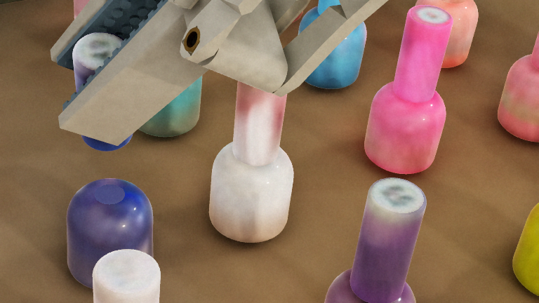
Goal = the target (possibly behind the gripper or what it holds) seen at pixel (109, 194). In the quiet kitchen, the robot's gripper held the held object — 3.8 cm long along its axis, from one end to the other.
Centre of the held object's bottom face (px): (107, 131)
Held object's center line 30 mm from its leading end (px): (103, 69)
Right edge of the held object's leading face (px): (133, 130)
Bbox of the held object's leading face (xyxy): [80, 111, 133, 152]
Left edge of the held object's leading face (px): (80, 132)
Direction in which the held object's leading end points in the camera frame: [-0.10, 0.59, 0.80]
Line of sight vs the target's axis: 48 degrees
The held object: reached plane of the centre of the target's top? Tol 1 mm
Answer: No
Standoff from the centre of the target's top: 25.2 mm
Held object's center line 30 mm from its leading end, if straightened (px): (106, 51)
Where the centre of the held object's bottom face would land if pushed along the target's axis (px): (108, 191)
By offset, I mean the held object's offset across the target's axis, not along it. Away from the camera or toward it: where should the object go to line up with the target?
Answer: Toward it
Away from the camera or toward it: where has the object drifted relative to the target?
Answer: Away from it
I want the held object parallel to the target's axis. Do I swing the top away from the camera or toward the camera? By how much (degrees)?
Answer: Away, 15 degrees
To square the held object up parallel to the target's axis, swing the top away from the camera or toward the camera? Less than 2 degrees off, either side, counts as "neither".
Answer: Away
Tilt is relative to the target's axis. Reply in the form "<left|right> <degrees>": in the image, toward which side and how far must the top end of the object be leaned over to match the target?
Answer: right 2
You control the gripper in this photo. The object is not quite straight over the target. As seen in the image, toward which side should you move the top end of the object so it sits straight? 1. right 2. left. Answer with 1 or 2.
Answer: 1
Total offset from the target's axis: 1.8 mm
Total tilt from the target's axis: 15 degrees
